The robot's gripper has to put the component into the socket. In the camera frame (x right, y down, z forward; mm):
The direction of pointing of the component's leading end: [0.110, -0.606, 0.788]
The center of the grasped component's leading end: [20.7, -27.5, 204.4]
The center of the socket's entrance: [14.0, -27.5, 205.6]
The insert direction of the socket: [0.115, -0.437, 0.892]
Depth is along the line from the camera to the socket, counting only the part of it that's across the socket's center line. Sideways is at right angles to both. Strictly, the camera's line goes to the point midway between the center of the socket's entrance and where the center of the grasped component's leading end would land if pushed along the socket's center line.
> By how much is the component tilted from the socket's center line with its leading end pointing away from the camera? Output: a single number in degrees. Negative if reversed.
-11
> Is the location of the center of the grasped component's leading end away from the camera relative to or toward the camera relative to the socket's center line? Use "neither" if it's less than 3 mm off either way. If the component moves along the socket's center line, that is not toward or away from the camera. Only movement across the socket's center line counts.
neither
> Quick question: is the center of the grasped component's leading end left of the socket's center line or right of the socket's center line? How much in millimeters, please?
right, 6.7 mm
